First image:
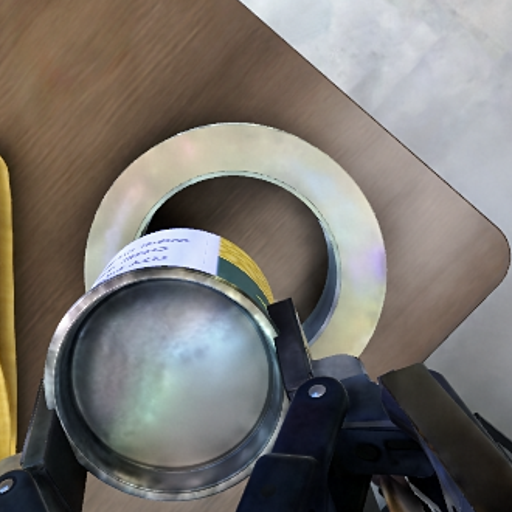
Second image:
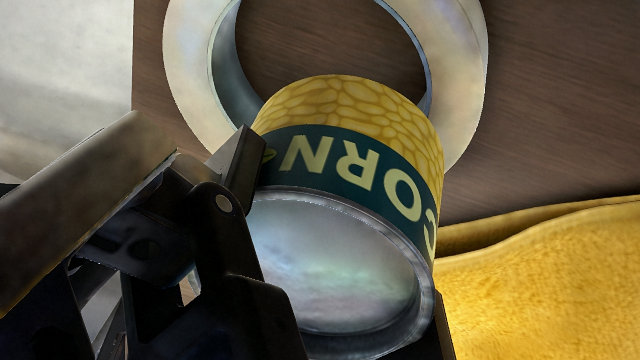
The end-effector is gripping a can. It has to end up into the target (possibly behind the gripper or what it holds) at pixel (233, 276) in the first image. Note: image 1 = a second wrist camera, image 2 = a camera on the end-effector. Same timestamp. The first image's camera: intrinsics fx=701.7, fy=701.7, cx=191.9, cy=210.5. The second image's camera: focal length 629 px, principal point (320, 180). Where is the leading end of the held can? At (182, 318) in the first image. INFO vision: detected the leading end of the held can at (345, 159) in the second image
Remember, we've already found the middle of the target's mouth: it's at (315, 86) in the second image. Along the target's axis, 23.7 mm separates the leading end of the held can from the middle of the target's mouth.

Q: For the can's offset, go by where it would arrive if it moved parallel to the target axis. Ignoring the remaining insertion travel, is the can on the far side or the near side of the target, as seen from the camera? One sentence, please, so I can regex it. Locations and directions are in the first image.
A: It is on the far side.

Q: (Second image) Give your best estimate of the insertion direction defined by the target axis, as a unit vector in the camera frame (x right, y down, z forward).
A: [0.23, -0.62, 0.75]

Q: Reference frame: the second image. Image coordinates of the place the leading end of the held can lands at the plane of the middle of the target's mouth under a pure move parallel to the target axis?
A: (359, 119)

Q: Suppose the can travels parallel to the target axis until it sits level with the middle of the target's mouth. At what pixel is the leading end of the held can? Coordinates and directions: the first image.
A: (187, 298)

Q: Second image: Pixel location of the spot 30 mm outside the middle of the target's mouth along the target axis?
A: (292, 135)

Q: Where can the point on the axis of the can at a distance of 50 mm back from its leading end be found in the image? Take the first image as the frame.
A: (169, 379)

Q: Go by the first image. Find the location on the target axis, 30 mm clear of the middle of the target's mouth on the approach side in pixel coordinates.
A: (233, 300)

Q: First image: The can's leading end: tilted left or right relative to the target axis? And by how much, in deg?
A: right, 0.3°
